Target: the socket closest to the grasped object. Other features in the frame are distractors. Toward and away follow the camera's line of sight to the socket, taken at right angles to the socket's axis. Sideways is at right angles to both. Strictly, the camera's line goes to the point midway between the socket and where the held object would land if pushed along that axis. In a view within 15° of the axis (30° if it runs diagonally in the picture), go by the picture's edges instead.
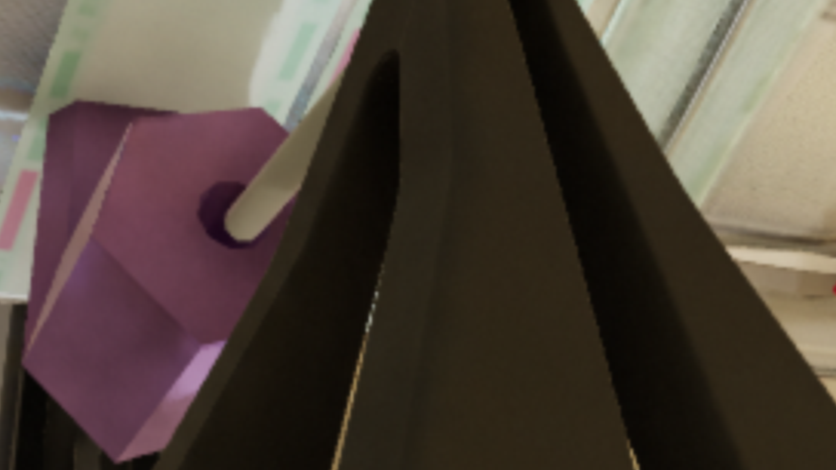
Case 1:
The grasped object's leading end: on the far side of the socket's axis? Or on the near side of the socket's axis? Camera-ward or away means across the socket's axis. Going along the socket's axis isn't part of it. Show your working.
Leading end at [241, 225], socket at [234, 214]
Gap along the axis ≈ 4.8 mm
Pushed straight in, it lands at [229, 242]
Its miss has a component of 26.7 px to the near side
Scale that way ≈ 6.03 px/mm
Offset = 26.7 / 6.03 = 4.4 mm
Final answer: Near side
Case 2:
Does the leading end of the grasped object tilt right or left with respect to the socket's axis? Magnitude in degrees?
3 degrees left
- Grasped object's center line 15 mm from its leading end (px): [285, 173]
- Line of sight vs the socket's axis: 36 degrees
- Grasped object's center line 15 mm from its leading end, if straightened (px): [281, 167]
